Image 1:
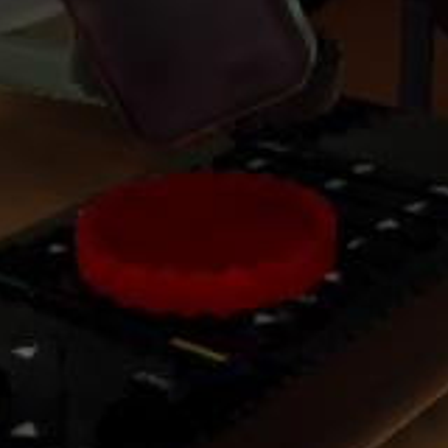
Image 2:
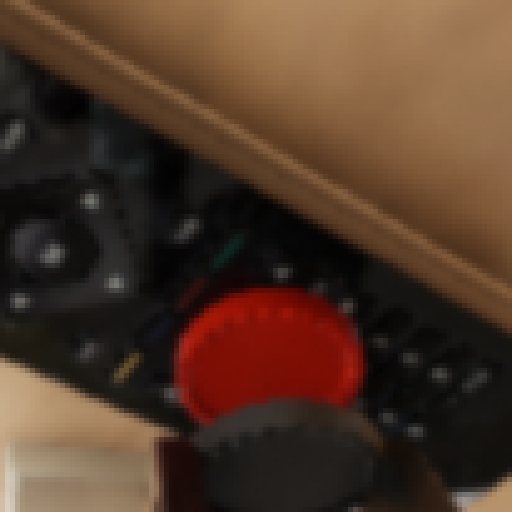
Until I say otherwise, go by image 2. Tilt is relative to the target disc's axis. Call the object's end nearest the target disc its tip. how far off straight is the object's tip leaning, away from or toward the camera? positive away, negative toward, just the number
-7°
